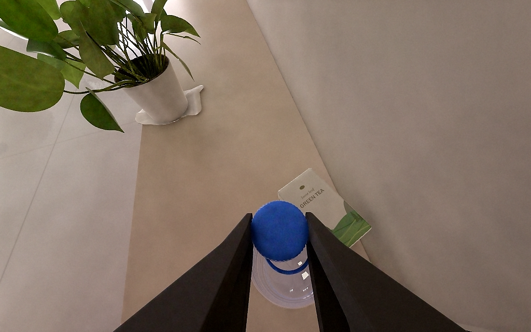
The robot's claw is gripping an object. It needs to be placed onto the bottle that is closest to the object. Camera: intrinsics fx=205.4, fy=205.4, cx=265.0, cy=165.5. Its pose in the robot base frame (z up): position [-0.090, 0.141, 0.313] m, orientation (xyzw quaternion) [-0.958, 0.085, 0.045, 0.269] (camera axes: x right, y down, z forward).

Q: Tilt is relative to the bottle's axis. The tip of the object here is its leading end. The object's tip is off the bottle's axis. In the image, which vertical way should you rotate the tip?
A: Down
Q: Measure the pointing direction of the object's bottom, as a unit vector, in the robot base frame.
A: [-0.06, 0.14, -0.99]
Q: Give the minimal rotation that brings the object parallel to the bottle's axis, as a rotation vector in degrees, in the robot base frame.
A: [-8, -4, 0]
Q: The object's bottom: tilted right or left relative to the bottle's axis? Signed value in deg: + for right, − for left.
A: -5
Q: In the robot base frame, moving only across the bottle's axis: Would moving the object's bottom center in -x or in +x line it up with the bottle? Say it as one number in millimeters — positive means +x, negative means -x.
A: 2.8
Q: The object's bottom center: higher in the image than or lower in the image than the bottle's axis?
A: higher
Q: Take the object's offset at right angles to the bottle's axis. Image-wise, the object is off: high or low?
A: High
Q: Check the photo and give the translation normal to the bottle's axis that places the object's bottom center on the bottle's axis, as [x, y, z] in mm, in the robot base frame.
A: [2.8, -5.1, 0.0]
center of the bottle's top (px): (286, 243)
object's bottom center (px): (279, 231)
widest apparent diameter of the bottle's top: 49 px
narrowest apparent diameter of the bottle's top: 46 px
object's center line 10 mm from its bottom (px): (279, 229)
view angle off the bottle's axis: 10°
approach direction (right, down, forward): [0.13, 0.51, 0.85]
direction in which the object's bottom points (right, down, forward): [0.05, 0.40, 0.92]
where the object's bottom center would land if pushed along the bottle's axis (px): (280, 234)
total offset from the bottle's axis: 5.8 mm
